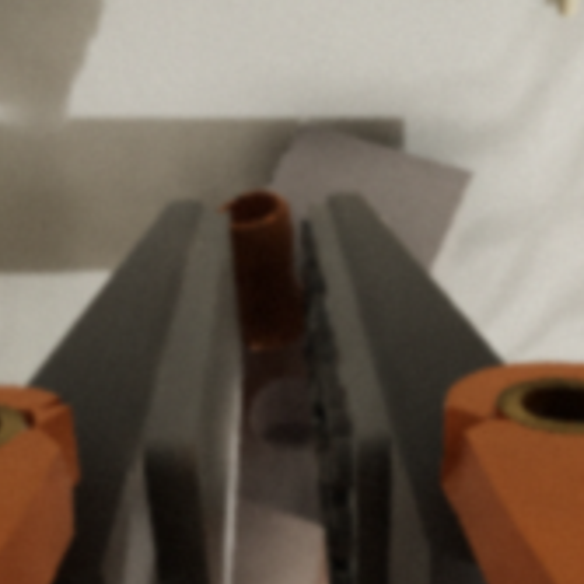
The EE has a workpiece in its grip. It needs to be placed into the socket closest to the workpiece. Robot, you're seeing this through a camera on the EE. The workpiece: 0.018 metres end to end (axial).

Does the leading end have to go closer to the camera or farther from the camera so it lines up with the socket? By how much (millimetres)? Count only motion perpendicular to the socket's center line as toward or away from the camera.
Closer, 9 mm

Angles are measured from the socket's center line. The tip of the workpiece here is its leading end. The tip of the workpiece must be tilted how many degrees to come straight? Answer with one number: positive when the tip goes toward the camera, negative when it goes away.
-13°

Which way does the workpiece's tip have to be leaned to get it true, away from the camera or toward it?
Away

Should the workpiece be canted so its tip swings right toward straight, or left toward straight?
Left

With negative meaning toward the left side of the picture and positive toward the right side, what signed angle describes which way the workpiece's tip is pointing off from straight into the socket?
+8°

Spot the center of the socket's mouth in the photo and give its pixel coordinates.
[292, 410]

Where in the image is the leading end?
[275, 333]

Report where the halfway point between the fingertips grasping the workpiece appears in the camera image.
[269, 297]

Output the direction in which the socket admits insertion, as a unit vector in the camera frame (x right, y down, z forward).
[-0.01, 0.44, 0.90]

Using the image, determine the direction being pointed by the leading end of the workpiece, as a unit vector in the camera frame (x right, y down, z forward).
[0.14, 0.63, 0.76]

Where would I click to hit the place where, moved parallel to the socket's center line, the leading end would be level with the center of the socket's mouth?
[275, 351]
